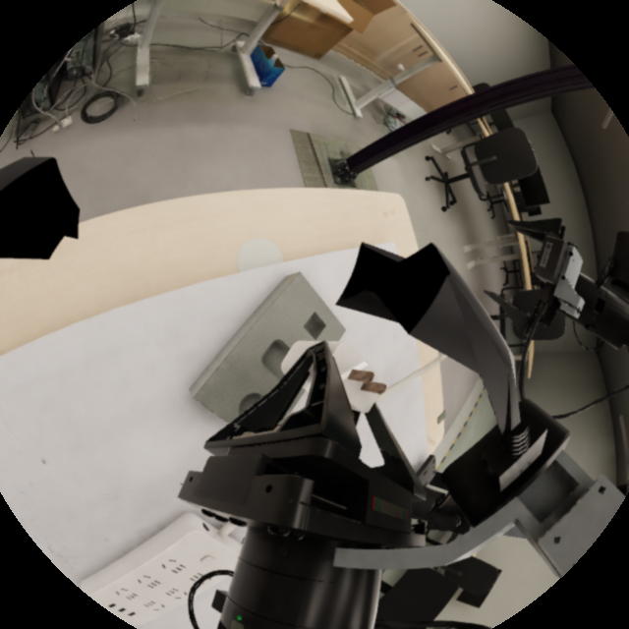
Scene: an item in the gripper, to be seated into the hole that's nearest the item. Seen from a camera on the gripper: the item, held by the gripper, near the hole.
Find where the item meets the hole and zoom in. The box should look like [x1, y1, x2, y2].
[190, 250, 410, 470]
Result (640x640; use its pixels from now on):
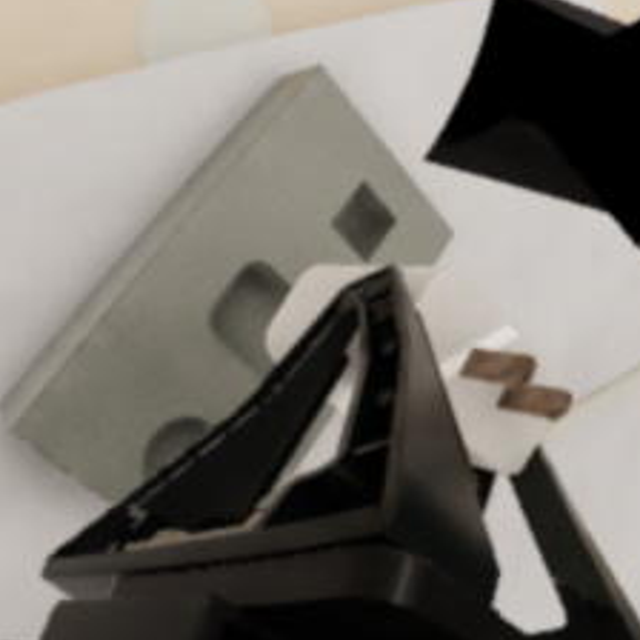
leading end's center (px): (347, 352)
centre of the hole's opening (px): (280, 336)
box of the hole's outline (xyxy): [199, 250, 351, 416]
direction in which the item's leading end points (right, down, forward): [-0.57, 0.07, 0.81]
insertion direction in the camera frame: [-0.60, 0.04, 0.80]
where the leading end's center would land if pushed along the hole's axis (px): (258, 331)
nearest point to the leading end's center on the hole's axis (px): (371, 358)
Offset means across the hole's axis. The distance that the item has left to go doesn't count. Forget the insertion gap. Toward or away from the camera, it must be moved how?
Away from the camera
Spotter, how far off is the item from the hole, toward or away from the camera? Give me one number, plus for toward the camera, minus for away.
+7.8 mm
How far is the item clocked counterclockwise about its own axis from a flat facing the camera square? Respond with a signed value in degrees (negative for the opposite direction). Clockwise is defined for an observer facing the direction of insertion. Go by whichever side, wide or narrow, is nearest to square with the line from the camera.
-23
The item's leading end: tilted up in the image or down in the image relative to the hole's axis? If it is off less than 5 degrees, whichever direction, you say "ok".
ok
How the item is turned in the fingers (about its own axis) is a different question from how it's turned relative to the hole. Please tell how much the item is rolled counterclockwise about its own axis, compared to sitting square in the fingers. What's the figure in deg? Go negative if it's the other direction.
5
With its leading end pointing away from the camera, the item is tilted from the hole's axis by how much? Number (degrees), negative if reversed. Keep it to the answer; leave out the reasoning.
3
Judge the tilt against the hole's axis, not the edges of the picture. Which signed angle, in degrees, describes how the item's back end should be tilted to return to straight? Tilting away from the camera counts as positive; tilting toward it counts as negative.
+3°
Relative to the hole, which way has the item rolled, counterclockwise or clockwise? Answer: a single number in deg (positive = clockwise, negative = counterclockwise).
-5
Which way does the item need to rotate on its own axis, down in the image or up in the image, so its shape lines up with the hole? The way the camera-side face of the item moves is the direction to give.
up
